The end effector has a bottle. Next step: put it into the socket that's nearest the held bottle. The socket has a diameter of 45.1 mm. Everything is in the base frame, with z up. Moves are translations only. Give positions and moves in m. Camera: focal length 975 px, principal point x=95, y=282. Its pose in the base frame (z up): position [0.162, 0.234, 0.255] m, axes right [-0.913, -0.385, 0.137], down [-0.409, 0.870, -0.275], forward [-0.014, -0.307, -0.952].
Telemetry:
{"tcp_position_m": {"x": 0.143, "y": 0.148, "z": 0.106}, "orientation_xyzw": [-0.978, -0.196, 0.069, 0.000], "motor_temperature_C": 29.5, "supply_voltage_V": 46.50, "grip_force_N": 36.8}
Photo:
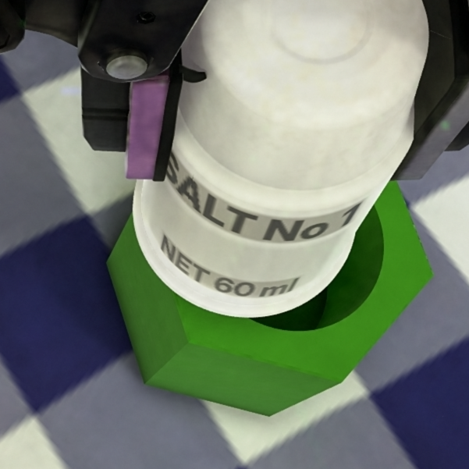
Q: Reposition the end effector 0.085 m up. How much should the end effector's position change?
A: {"x": 0.000, "y": 0.000, "z": 0.085}

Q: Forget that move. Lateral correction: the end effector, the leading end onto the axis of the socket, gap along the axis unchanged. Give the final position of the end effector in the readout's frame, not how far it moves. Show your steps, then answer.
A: Now at {"x": 0.143, "y": 0.148, "z": 0.106}
Move by {"x": -0.015, "y": -0.011, "z": 0.000}
x: 0.143 - 0.015 = 0.128
y: 0.148 - 0.011 = 0.137
z: 0.106 + 0.000 = 0.106
So: {"x": 0.128, "y": 0.137, "z": 0.106}
